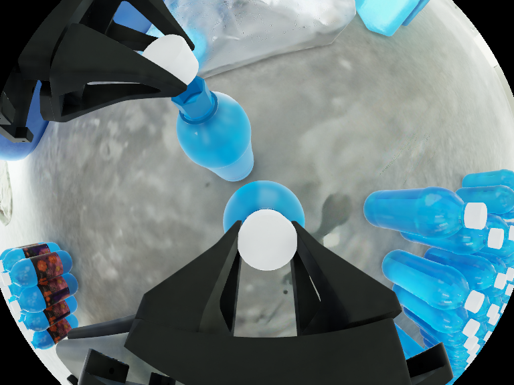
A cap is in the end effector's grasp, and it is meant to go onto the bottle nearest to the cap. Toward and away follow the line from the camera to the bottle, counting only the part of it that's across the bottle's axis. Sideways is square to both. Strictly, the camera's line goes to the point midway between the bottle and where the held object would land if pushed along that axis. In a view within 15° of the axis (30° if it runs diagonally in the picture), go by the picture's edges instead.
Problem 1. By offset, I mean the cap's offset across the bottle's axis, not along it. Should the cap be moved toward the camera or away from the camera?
toward the camera
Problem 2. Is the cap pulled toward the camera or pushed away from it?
pushed
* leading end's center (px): [177, 72]
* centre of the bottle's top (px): [187, 89]
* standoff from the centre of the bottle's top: 6.5 mm
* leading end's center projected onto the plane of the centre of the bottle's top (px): [180, 77]
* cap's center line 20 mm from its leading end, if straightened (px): [165, 53]
